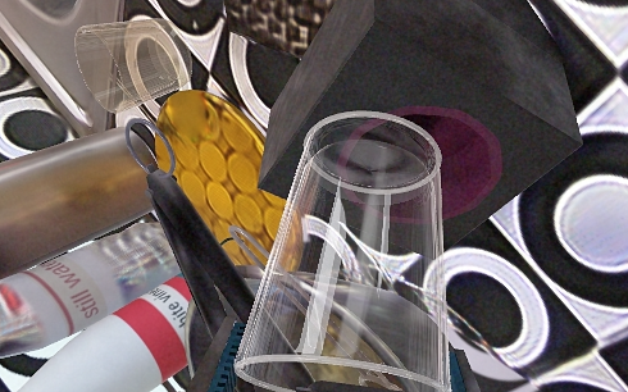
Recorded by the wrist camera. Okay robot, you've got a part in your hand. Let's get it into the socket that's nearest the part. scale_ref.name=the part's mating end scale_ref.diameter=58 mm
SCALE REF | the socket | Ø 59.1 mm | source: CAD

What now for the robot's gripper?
Tilt the part's rear end 6° to the right and 12° nearer to the camera, pivoting on its leading end. Move the part 18 mm to the right and 16 mm further from the camera. Then slide it straight in.
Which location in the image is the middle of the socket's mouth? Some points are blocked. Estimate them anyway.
(418, 172)
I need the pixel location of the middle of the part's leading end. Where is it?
(372, 154)
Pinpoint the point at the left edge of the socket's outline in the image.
(345, 173)
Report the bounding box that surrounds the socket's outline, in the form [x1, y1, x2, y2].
[347, 114, 492, 218]
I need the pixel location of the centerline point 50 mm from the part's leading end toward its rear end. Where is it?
(356, 277)
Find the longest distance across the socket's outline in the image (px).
146 px
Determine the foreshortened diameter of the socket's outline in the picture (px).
104 px
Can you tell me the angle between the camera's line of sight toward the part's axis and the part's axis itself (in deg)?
56°
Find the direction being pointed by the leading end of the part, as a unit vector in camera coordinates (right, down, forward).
[0.12, -0.93, 0.34]
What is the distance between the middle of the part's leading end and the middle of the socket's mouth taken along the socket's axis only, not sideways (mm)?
7 mm
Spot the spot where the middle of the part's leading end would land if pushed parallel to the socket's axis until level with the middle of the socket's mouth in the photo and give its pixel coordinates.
(372, 142)
